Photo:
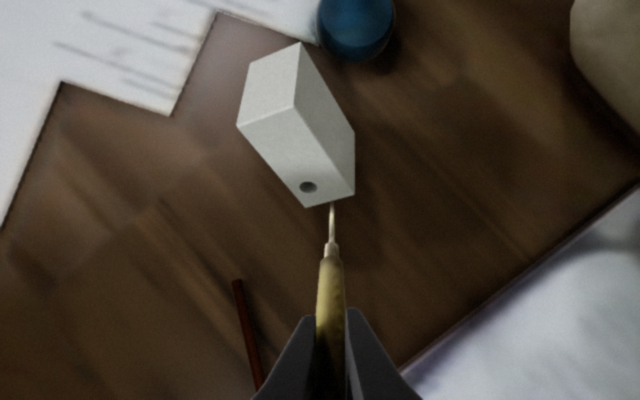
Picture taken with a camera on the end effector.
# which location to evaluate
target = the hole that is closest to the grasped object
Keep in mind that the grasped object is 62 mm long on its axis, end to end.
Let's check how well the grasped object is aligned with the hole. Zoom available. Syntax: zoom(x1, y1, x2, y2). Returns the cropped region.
zoom(240, 140, 380, 280)
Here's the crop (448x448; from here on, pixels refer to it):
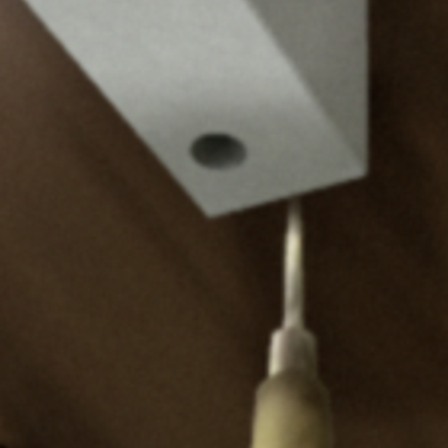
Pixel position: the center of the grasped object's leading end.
(294, 193)
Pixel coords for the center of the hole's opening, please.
(218, 152)
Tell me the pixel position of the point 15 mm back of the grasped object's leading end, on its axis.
(294, 323)
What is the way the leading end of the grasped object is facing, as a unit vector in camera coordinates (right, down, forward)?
[0.02, -0.81, 0.59]
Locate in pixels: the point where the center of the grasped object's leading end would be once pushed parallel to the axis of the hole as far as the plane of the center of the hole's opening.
(295, 185)
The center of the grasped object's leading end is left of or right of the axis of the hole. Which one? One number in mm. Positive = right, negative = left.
7.7
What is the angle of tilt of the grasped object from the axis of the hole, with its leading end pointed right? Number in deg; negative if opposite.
-1
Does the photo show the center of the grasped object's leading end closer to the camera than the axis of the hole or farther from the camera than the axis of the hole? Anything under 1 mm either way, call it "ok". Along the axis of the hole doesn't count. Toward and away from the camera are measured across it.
farther
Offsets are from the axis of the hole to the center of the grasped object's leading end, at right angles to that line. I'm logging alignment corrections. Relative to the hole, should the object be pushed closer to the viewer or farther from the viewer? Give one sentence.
It should be pushed closer to the viewer.
